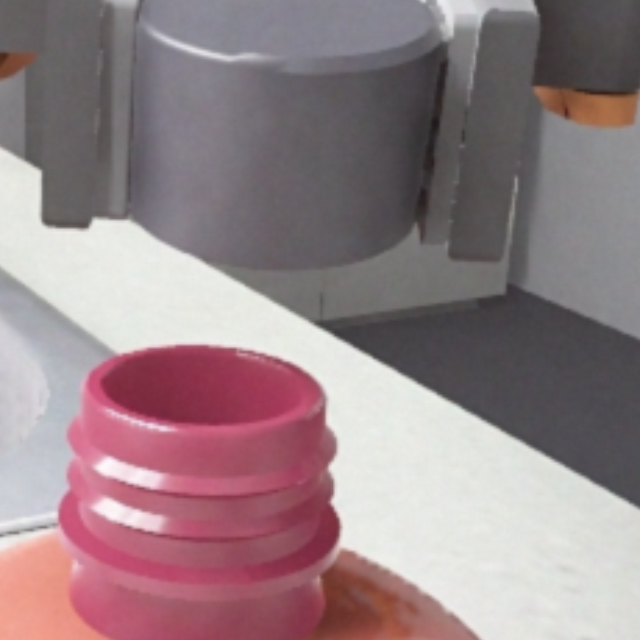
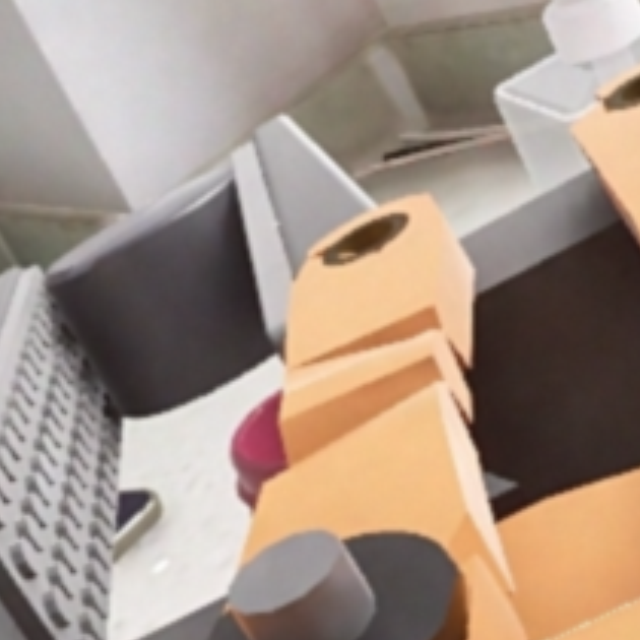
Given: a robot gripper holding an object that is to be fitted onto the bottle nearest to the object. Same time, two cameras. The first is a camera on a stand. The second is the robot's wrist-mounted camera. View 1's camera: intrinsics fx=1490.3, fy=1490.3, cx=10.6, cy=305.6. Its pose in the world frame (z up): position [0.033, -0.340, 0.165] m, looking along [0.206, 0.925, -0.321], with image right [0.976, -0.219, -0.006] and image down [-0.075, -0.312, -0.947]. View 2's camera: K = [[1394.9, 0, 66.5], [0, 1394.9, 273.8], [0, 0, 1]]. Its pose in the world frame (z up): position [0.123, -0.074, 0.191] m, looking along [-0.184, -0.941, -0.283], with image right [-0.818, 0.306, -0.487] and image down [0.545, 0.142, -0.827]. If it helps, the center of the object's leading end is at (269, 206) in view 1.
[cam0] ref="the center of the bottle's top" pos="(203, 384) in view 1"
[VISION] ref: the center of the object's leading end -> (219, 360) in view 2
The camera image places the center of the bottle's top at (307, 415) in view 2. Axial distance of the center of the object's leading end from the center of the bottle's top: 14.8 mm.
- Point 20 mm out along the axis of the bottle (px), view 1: (211, 167)
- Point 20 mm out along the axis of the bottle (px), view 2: (232, 279)
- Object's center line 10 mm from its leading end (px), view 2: (176, 284)
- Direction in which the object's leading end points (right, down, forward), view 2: [0.50, 0.86, 0.10]
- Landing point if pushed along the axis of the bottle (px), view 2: (276, 462)
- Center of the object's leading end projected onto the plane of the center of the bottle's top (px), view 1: (261, 358)

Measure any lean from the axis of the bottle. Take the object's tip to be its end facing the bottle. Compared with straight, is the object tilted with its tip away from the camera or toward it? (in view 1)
It's tilted with its tip away from the camera.

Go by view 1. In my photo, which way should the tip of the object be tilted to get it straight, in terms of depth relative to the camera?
Toward the camera

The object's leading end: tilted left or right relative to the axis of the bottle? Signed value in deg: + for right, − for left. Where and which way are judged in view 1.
-2

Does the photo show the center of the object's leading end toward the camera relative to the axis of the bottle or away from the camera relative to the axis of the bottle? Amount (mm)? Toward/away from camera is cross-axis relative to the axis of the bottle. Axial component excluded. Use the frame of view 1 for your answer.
Away, 8 mm

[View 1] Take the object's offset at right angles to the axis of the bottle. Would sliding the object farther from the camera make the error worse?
Yes

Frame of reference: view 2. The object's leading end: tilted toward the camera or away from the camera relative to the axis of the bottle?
Toward

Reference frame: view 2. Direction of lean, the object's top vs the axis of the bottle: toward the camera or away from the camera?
Away

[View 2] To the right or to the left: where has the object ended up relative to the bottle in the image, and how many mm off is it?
To the left, 6 mm

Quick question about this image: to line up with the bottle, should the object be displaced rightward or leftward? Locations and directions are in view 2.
It should be displaced rightward.
